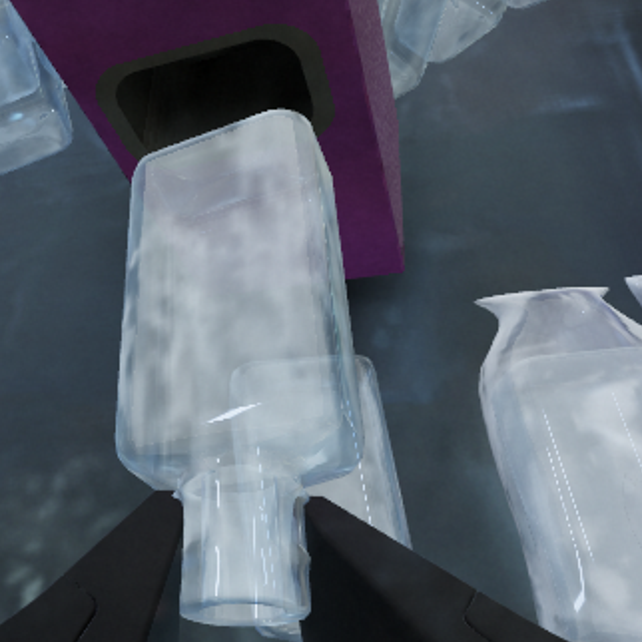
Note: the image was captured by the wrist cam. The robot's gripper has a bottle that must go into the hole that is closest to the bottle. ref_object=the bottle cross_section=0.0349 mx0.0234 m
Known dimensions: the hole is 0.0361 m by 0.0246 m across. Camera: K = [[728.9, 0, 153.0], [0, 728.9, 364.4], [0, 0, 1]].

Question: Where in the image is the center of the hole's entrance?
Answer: (214, 105)

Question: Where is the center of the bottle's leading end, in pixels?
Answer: (230, 169)

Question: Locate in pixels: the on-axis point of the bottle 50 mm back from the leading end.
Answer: (236, 404)

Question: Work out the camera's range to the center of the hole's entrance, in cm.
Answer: 15.1 cm

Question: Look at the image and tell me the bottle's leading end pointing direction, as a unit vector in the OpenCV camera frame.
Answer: [0.03, -0.86, 0.51]

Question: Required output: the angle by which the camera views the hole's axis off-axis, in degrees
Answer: 45°

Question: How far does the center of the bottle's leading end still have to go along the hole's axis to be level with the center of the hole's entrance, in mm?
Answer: 13 mm

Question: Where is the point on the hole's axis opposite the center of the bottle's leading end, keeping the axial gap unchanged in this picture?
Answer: (209, 159)

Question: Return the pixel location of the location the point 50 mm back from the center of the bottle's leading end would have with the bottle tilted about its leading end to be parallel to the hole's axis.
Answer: (211, 415)

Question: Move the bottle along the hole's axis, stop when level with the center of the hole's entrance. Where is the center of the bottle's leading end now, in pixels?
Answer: (234, 115)

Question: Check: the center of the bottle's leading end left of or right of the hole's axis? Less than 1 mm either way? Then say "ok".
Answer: Right

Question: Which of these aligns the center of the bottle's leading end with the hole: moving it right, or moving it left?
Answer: Left

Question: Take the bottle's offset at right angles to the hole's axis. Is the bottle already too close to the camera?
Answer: No

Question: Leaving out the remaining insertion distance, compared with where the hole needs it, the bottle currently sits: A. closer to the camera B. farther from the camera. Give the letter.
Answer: B

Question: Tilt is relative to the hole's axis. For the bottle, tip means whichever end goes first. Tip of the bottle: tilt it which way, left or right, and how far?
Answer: 4° to the right

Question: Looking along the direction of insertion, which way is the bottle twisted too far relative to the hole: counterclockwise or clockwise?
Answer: counterclockwise

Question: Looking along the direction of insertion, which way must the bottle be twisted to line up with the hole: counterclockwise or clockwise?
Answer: clockwise

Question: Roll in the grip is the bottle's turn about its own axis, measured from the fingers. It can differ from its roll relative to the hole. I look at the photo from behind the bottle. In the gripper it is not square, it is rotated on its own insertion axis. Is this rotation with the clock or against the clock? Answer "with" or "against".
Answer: against

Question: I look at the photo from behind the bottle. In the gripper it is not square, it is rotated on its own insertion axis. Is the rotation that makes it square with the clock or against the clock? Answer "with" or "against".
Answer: with

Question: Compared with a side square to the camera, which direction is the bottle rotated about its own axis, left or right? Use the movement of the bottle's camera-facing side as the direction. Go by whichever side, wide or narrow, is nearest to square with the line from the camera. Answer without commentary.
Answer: Left

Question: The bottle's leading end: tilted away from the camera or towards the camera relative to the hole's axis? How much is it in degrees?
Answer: Away, 5°

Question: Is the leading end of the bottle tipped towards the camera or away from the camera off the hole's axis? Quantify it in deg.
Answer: Away, 5°
